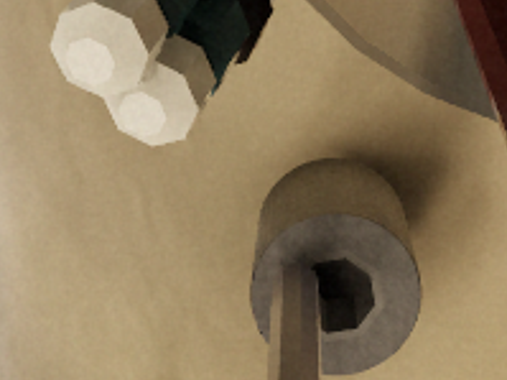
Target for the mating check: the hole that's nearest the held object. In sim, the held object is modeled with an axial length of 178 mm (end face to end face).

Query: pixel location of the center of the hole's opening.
(335, 296)
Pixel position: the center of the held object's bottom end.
(295, 282)
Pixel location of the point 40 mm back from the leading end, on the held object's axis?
(294, 368)
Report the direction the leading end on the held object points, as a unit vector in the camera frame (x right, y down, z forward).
[0.00, -0.23, 0.97]
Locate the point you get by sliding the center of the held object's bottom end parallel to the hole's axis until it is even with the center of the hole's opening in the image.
(295, 278)
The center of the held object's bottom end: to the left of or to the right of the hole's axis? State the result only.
Left
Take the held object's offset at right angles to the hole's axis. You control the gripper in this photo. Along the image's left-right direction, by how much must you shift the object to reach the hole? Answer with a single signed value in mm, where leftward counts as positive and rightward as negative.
-6 mm
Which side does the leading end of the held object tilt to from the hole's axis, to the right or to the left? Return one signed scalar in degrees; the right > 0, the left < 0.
0
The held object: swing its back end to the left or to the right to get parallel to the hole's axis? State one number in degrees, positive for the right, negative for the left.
0
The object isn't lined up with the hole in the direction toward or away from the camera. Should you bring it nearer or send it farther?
Farther
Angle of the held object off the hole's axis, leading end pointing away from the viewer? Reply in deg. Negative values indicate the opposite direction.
1
